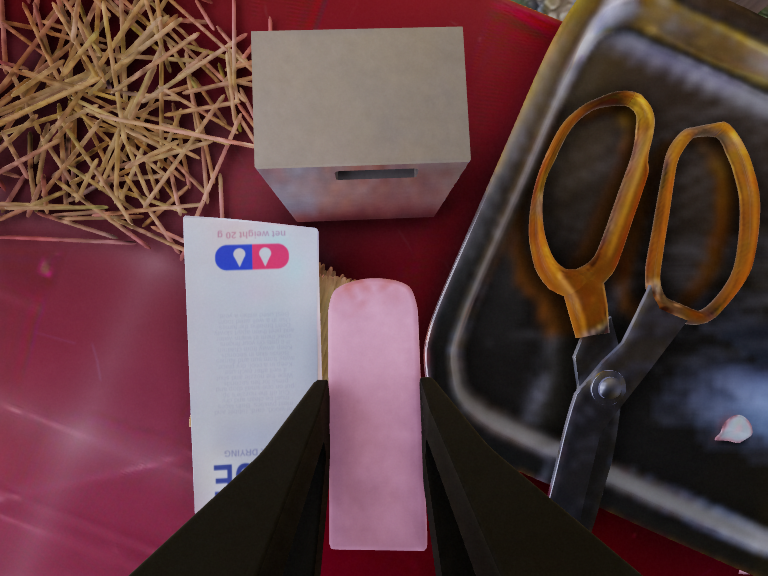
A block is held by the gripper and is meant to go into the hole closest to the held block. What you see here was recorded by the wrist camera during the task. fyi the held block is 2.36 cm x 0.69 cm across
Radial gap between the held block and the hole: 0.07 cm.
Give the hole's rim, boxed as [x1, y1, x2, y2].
[334, 168, 419, 180]

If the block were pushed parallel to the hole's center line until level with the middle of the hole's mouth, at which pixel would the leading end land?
(367, 161)

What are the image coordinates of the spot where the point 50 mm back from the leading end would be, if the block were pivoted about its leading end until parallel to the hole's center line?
(380, 468)

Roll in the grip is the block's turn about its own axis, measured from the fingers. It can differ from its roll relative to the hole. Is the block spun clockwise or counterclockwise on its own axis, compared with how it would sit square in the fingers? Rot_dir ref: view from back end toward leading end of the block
counterclockwise

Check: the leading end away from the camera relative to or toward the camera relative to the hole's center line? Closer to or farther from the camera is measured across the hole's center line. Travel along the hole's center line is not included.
toward

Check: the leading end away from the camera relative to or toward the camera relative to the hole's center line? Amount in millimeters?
toward, 11.4 mm

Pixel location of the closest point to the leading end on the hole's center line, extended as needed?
(381, 282)

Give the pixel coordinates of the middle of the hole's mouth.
(376, 174)

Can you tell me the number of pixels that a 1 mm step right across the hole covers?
3.3

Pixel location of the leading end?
(372, 279)

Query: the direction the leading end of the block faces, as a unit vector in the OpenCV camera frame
[-0.03, -0.98, 0.18]

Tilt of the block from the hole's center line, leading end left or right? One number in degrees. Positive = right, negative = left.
1

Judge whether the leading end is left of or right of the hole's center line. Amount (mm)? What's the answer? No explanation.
left, 2.5 mm

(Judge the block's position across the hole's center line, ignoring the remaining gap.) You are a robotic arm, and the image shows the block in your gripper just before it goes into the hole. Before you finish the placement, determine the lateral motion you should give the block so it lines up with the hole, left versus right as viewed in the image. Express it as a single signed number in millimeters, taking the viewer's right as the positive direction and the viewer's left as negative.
+2.5 mm

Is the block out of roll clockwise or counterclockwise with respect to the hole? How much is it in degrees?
counterclockwise, 8°

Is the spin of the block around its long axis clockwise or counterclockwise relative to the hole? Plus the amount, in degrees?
counterclockwise, 8°

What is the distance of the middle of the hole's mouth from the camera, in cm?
13.5 cm

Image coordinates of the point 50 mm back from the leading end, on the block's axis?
(377, 475)

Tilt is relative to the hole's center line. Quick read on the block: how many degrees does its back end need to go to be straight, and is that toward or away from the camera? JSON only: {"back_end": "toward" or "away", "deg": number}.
{"back_end": "away", "deg": 6}
